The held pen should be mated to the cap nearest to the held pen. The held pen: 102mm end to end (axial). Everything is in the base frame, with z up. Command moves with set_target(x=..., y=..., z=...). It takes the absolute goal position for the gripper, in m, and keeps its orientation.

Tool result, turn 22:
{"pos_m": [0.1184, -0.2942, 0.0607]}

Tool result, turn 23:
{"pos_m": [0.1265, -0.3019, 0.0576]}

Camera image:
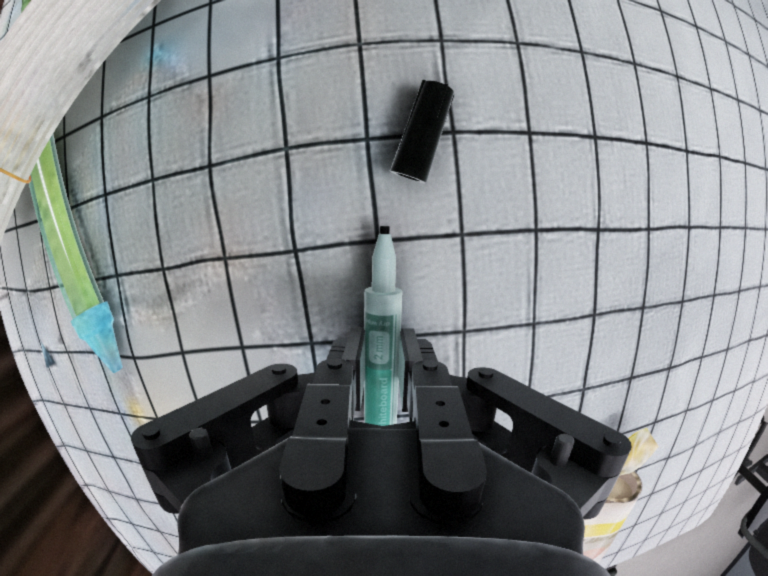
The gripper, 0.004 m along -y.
set_target(x=0.1265, y=-0.3059, z=0.0576)
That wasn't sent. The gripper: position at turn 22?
[0.1184, -0.2942, 0.0607]
